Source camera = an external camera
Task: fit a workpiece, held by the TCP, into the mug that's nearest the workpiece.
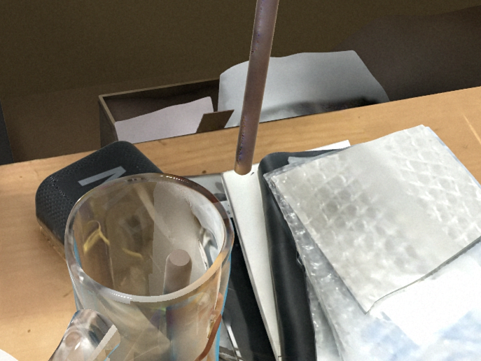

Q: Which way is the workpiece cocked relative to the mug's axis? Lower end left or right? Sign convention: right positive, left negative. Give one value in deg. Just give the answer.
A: -0.3

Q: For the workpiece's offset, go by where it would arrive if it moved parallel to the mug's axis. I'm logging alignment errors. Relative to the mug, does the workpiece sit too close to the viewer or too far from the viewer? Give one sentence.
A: It sits too far from the viewer.

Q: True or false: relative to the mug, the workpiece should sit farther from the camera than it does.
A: False

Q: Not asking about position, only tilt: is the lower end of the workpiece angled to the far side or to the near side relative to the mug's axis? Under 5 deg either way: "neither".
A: neither

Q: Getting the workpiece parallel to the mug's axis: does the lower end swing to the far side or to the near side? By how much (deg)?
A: 0.9 deg to the near side

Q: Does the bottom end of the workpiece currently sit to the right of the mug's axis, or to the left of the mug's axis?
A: right
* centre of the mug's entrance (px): (148, 234)
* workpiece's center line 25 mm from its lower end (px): (248, 126)
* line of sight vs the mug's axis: 38.2 deg
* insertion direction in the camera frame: [-0.07, 0.59, 0.81]
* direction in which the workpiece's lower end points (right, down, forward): [-0.07, 0.58, 0.81]
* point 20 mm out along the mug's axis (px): (149, 203)
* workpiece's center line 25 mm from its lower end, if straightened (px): (248, 125)
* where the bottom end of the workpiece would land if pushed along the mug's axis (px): (235, 216)
